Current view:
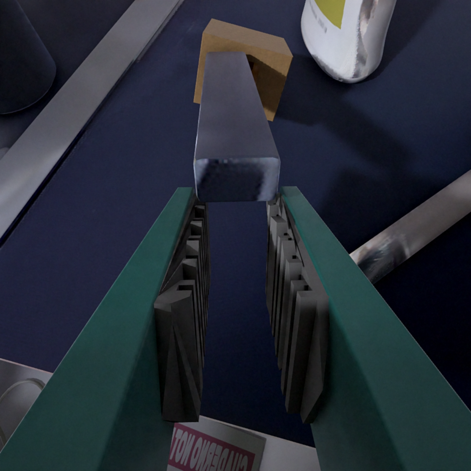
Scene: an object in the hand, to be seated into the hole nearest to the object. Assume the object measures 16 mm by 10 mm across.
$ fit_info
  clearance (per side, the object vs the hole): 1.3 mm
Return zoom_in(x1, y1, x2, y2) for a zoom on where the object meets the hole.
zoom_in(150, 0, 270, 120)
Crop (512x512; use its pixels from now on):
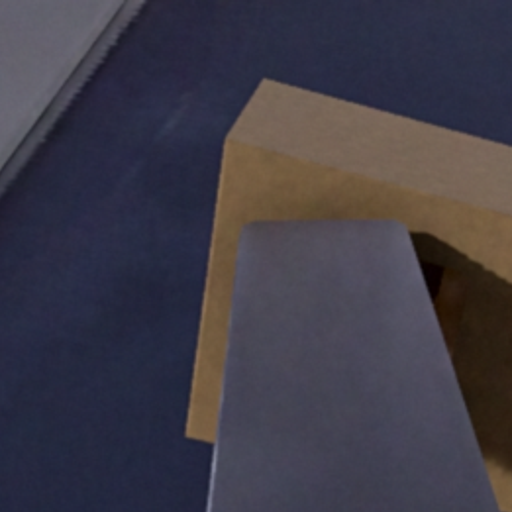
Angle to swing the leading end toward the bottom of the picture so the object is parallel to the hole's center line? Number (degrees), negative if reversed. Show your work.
Leading end at (324, 277)
50 mm back along its center line: (342, 456)
If it were straight, that would be at (288, 457)
The difference has a component of 1.1 px toward the top of the picture
At about 15.21 px/mm, that's 1.1 / 15.21 = 0.1 mm
Its rear end leans asin(0.1 / 50) = 0° that way
So: 0
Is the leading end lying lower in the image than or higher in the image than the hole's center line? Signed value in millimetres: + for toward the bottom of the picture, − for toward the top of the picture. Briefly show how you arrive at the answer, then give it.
Leading end at (324, 277), hole at (366, 318)
Gap along the axis ≈ 3.8 mm
Pushed straight in, it lands at (326, 268)
Its miss has a component of 49.9 px toward the top of the picture
Scale that way ≈ 11.16 px/mm
Offset = 49.9 / 11.16 = 4.5 mm
So: -4.5
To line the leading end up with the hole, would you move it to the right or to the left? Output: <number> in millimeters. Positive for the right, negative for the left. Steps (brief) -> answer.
Leading end at (324, 277), hole at (366, 318)
Gap along the axis ≈ 3.8 mm
Pushed straight in, it lands at (326, 268)
Its miss has a component of 39.7 px to the left
Scale that way ≈ 10.1 px/mm
Offset = 39.7 / 10.1 = 3.9 mm
So: 3.9
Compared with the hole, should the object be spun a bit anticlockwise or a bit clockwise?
clockwise
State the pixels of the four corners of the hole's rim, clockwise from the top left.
(287, 225), (473, 273), (440, 404), (264, 361)
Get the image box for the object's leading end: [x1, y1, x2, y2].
[237, 217, 409, 335]
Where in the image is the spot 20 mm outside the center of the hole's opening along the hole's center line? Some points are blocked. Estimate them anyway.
(361, 378)
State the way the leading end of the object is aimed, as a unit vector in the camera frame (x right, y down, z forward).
[-0.05, -0.65, 0.76]
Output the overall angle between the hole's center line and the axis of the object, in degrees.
4
